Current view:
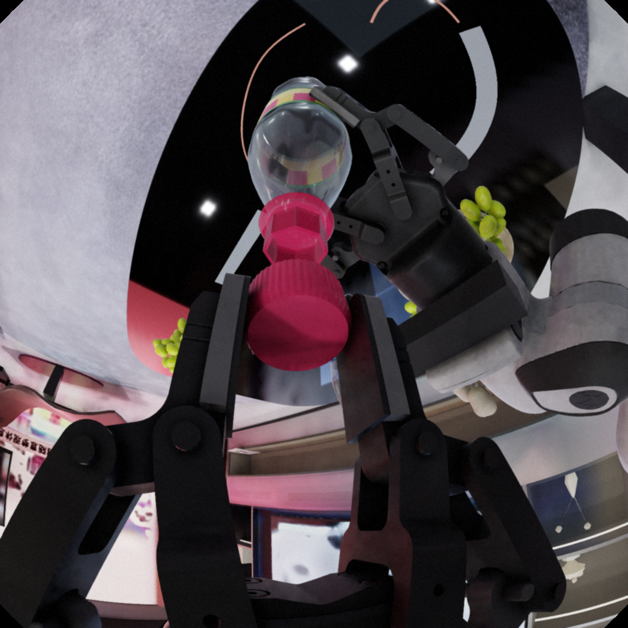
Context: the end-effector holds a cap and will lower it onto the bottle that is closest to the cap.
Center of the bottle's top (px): (295, 251)
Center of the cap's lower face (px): (295, 302)
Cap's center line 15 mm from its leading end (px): (298, 335)
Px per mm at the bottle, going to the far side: 1.9
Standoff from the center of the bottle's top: 28.2 mm
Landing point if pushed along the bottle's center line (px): (296, 242)
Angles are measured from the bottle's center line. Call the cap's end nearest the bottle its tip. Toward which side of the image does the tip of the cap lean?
Left
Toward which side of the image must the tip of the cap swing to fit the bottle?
Right
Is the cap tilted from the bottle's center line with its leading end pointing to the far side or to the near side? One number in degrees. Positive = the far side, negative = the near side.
17.5
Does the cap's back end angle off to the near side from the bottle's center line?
Yes
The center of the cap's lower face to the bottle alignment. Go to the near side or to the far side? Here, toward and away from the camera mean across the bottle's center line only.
Far side
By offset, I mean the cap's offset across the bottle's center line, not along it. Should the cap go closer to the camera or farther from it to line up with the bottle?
Farther
